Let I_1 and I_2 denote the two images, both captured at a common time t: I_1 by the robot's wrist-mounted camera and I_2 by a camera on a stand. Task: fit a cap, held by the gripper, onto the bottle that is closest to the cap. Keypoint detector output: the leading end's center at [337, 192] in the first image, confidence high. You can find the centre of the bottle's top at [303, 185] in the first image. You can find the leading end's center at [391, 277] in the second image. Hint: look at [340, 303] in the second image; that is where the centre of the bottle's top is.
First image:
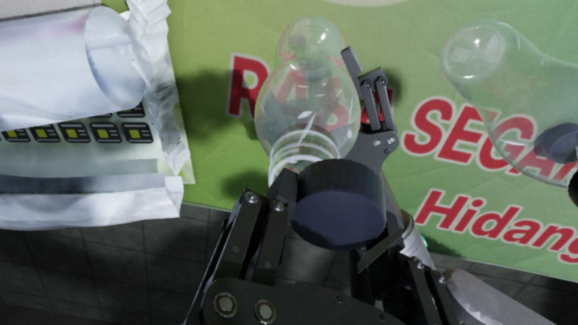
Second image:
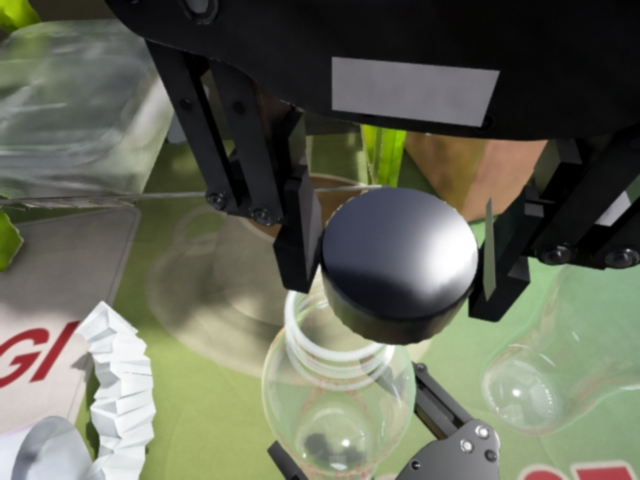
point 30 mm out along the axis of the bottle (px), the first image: [299, 233]
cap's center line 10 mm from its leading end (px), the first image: [336, 209]
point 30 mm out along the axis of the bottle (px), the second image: [342, 238]
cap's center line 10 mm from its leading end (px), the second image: [394, 260]
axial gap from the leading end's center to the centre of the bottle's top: 5.3 mm
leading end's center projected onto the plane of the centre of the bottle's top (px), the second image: [389, 287]
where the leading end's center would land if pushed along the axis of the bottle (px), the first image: [337, 184]
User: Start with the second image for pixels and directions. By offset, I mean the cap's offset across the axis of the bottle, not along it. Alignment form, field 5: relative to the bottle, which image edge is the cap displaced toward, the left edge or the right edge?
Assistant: Right edge
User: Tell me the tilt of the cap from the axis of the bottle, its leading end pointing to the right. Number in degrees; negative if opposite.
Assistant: 1
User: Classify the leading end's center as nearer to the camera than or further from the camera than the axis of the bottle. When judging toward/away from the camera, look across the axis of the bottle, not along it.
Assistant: further
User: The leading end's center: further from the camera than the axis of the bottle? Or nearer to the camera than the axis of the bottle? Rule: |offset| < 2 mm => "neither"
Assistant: further
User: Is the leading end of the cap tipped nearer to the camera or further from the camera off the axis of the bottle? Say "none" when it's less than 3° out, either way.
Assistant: further
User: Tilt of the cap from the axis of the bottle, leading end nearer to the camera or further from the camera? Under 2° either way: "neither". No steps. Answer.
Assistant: further
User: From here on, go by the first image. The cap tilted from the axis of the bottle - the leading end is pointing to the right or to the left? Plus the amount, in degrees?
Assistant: 4° right
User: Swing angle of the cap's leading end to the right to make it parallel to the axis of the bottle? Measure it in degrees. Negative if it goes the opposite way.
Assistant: -4
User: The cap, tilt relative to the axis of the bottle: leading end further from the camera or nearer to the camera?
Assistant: nearer
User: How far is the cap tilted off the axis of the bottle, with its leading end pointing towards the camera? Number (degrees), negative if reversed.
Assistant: 6
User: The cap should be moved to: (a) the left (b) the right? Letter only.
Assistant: a
